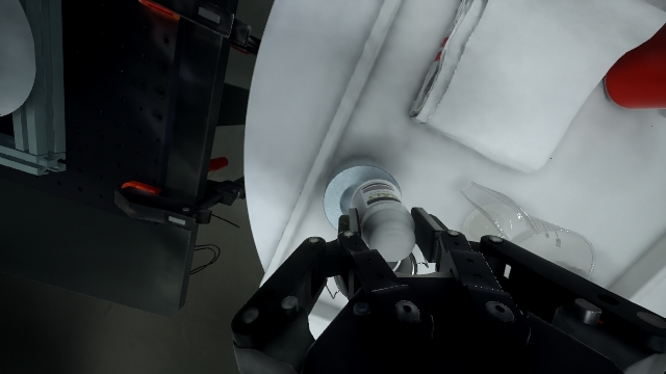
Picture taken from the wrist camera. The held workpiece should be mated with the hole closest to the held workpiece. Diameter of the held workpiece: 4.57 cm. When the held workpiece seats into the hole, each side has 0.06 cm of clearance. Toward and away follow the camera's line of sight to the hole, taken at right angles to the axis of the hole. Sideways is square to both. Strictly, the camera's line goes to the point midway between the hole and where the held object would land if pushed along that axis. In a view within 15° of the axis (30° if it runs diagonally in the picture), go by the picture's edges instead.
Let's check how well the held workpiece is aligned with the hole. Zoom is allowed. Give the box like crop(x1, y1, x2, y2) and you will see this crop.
crop(290, 110, 450, 270)
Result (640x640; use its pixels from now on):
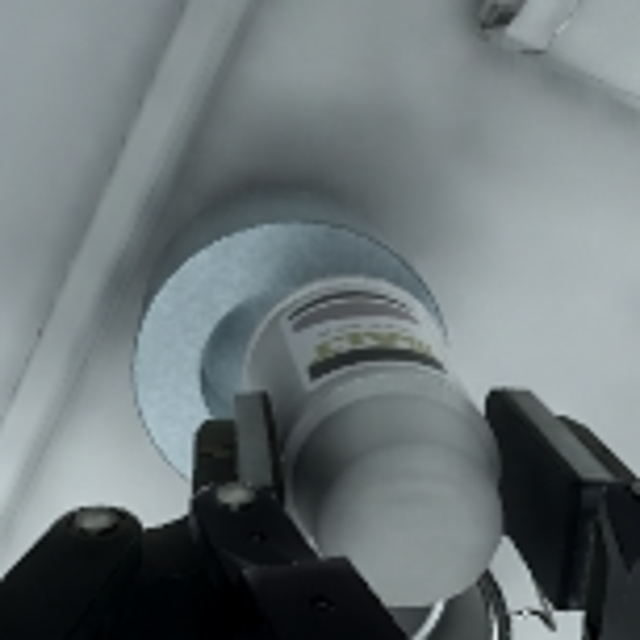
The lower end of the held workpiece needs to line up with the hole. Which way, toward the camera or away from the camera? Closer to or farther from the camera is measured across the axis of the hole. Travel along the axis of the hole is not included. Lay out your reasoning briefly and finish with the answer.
Leading end at (343, 371), hole at (289, 374)
Gap along the axis ≈ 24.7 mm
Pushed straight in, it lands at (328, 335)
Its miss has a component of 24.9 px toward the camera
Scale that way ≈ 3.64 px/mm
Offset = 24.9 / 3.64 = 6.8 mm
Final answer: Away
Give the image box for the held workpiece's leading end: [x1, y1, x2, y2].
[242, 274, 445, 461]
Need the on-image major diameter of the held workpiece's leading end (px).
204 px
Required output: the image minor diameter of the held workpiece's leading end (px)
185 px
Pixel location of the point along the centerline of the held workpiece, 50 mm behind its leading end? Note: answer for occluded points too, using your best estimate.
(388, 477)
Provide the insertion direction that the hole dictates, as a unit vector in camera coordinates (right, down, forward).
[0.03, -0.29, 0.96]
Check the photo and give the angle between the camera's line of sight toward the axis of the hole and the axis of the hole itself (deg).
22°
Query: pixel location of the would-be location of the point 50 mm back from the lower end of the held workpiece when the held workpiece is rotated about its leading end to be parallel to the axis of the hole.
(389, 476)
